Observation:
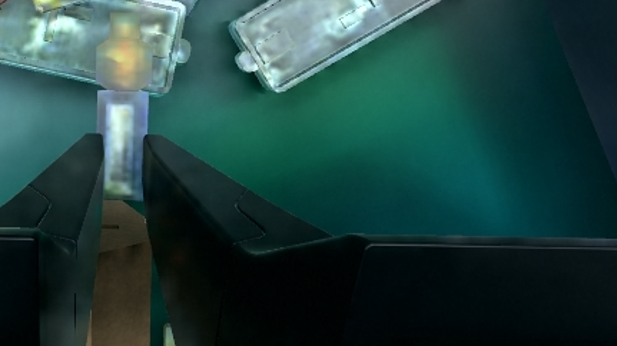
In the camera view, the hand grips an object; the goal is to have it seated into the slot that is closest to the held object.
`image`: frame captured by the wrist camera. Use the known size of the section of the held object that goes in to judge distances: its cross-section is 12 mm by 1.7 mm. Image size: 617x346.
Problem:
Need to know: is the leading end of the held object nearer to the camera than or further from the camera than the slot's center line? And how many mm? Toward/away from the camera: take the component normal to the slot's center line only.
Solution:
5.8 mm nearer
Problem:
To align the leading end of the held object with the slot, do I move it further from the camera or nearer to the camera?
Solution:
Further
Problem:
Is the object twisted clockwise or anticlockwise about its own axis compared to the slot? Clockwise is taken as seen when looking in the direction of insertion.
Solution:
Clockwise
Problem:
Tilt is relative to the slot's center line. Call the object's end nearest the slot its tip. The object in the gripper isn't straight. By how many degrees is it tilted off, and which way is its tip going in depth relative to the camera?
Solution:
2.4°, tip toward the camera
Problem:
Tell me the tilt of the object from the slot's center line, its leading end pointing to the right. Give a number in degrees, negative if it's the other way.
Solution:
-0.2
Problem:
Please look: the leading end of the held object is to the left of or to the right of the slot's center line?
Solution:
Right
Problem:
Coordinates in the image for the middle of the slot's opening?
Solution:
[92, 226]
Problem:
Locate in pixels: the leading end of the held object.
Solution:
[120, 199]
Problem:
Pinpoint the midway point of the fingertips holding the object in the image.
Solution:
[118, 155]
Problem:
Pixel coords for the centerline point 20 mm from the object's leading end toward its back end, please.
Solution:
[122, 115]
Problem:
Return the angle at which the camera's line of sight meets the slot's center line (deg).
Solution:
68.5
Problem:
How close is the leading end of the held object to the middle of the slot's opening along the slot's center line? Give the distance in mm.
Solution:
9.0 mm
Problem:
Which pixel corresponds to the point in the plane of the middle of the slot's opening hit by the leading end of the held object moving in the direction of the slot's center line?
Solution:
[119, 236]
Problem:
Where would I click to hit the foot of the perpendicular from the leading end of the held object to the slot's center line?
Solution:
[93, 191]
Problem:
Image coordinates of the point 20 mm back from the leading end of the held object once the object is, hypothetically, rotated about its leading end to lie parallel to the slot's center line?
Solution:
[121, 115]
